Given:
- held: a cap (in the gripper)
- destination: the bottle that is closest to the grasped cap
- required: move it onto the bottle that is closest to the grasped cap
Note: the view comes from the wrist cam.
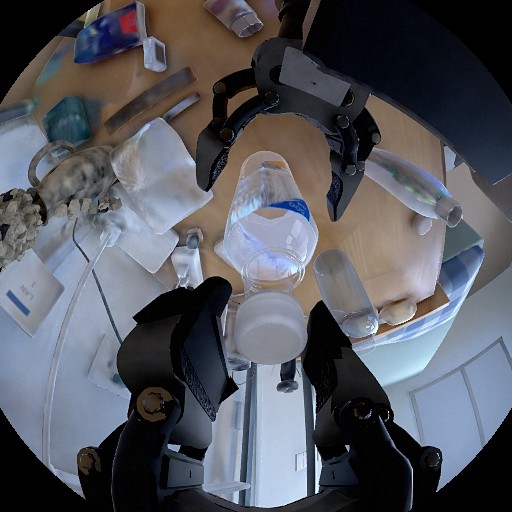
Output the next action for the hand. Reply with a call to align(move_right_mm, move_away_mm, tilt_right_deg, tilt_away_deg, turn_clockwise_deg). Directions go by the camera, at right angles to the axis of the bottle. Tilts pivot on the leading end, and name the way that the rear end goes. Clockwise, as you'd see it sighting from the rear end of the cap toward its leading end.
align(0.1, -2.5, 0, 15, 0)

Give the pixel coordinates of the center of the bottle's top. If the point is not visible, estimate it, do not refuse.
[269, 296]

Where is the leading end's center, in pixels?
[269, 316]

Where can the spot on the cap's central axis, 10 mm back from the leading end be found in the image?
[270, 332]

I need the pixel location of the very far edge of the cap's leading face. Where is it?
[270, 339]

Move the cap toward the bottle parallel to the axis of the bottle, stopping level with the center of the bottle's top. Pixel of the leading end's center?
[269, 299]
